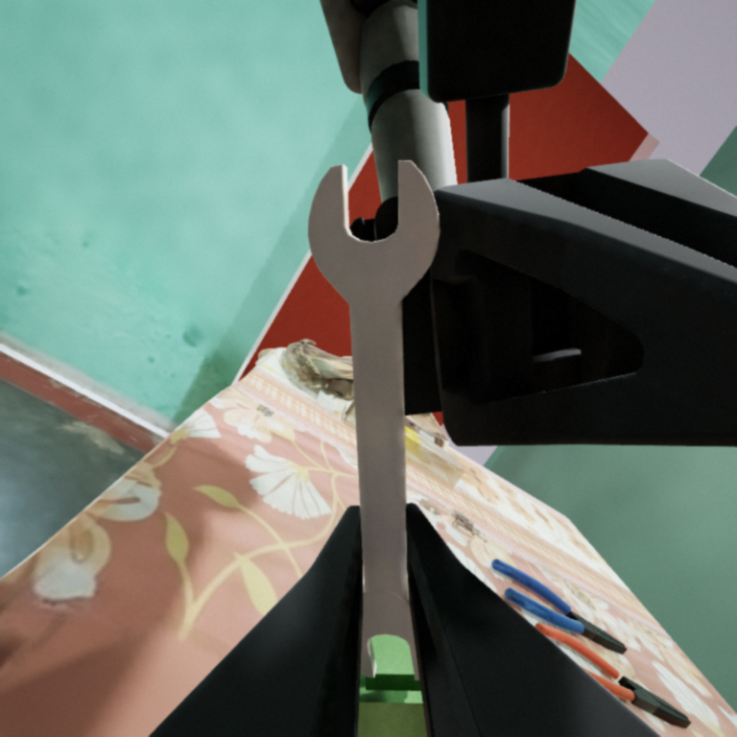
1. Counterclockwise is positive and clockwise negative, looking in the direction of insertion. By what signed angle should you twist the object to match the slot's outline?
+10°
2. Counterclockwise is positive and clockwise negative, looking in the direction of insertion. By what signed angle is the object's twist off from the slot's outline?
-10°
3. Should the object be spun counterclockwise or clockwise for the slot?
Counterclockwise
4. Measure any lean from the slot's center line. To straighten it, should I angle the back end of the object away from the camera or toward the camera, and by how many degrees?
Away from the camera, 6 degrees
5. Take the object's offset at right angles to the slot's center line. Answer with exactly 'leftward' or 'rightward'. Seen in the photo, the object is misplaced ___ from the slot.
leftward
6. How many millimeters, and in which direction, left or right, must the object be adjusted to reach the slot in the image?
8 mm, right
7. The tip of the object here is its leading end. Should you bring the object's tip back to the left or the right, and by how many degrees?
The left, 3°
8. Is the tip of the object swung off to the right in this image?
Yes.
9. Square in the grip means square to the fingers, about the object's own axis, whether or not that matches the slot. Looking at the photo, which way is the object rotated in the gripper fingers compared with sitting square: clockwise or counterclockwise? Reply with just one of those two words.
clockwise
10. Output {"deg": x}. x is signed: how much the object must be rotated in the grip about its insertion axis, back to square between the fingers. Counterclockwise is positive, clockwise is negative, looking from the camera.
{"deg": 11}
